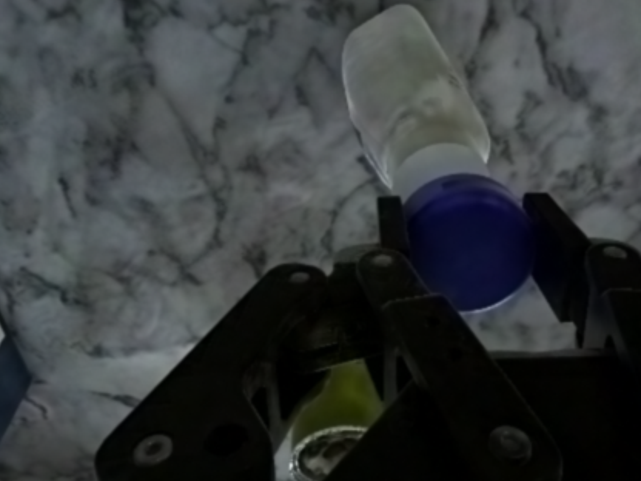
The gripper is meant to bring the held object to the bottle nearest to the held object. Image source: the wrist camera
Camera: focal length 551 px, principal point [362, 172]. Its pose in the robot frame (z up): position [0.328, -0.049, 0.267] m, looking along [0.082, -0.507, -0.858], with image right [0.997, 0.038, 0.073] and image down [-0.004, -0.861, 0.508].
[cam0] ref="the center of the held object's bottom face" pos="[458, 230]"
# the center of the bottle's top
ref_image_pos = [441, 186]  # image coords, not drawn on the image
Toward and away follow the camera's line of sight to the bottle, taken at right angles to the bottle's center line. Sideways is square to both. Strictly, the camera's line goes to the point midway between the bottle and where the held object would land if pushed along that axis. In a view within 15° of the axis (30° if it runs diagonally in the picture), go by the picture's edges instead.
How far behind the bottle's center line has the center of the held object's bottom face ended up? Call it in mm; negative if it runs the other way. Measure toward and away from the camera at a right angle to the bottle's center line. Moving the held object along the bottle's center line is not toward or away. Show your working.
Leading end at [458, 230], bottle at [441, 186]
Gap along the axis ≈ 34.6 mm
Pushed straight on, it lands at [437, 174]
Its miss has a component of 12.7 px toward the viewer
Scale that way ≈ 2.28 px/mm
Offset = 12.7 / 2.28 = 5.6 mm
Final answer: -5.6

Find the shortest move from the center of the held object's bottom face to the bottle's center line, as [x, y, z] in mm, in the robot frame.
[1.9, -5.2, 0.0]

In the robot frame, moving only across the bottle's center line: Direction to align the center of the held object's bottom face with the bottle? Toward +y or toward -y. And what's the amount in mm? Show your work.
Move to the right ≈ -0.3 mm, along [0.92, 0.40, 0.00]
Move away from the viewer ≈ 5.6 mm, along [0.40, -0.92, 0.00]
y: -0.3 × 0.4 + 5.6 × -0.92 = -5.3 mm
Final answer: -y, 5.3 mm

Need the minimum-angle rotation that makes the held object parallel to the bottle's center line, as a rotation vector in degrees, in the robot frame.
[9, 4, 0]

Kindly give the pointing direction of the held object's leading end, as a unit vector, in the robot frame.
[0.07, -0.16, -0.99]

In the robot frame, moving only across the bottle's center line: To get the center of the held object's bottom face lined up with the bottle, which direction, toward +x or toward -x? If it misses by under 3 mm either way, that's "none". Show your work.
Move to the right ≈ -0.3 mm, along [0.92, 0.40, 0.00]
Move away from the viewer ≈ 5.6 mm, along [0.40, -0.92, 0.00]
x: -0.3 × 0.92 + 5.6 × 0.4 = 2.0 mm
Final answer: none

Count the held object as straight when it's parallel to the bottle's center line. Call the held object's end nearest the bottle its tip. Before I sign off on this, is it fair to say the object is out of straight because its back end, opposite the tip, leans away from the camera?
No

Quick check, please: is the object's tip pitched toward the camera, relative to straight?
No

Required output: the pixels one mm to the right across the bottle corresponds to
2.7

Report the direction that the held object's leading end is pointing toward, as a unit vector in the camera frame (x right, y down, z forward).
[-0.01, -0.37, 0.93]

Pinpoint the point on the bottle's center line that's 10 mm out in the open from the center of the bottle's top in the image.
[446, 201]
